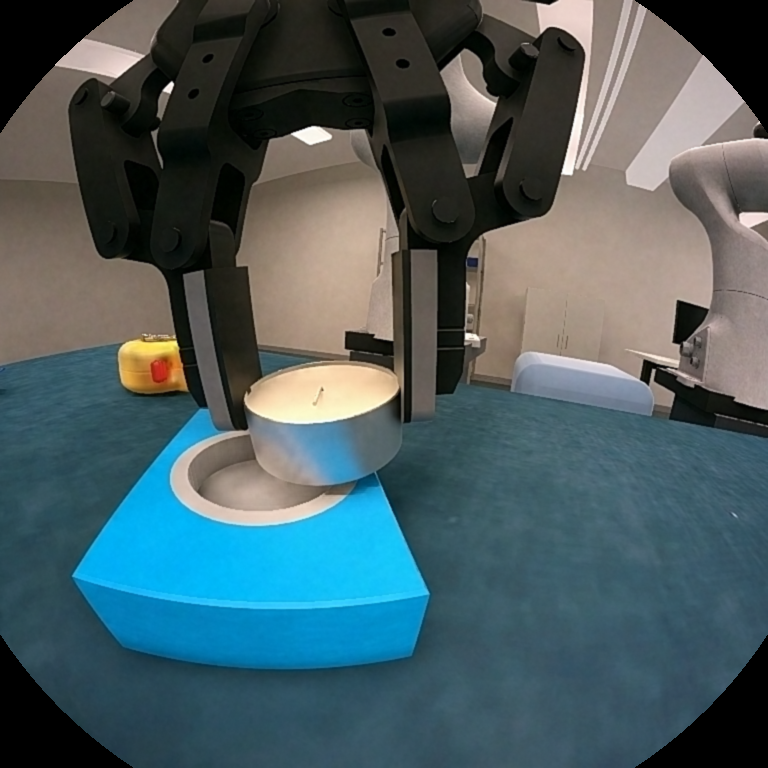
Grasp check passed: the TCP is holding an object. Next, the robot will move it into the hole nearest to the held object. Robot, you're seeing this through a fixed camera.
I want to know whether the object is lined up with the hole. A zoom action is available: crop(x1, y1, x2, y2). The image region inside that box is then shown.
crop(50, 170, 470, 590)
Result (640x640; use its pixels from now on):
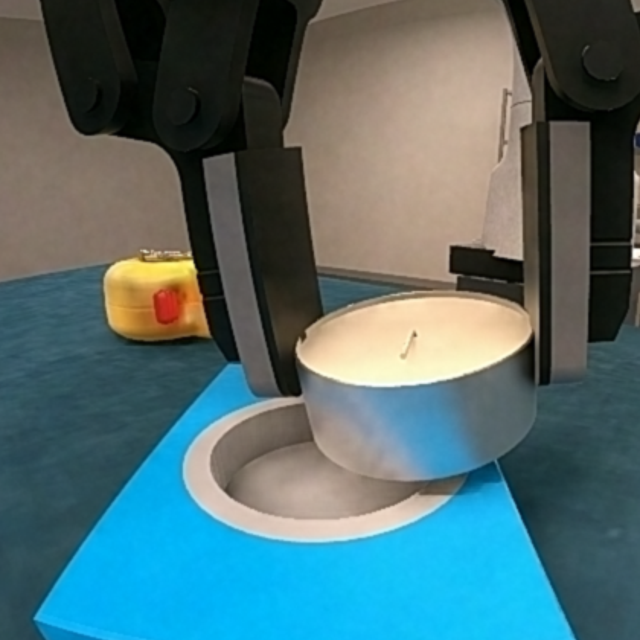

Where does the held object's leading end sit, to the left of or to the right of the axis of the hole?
Right

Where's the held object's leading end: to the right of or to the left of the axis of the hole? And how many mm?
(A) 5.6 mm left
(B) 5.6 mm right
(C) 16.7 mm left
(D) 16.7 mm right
D

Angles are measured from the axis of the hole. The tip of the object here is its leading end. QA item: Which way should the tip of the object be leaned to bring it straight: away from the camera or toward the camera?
The tip should be leaned 6° toward the camera.

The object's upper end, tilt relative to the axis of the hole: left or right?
Left

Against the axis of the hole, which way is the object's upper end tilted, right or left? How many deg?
Left, 8 degrees

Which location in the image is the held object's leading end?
(423, 410)

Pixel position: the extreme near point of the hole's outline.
(316, 520)

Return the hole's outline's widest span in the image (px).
235 px

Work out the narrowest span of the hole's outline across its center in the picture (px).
118 px

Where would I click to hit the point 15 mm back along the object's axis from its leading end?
(413, 327)

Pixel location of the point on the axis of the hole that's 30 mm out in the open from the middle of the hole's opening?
(317, 265)

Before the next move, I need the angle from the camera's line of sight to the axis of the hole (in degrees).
61 degrees

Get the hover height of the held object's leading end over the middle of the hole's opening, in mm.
5.5 mm

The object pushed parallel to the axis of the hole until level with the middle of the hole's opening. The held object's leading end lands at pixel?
(423, 439)

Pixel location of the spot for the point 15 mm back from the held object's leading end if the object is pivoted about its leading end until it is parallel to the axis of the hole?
(424, 323)

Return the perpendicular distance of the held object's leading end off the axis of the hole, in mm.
16.9 mm
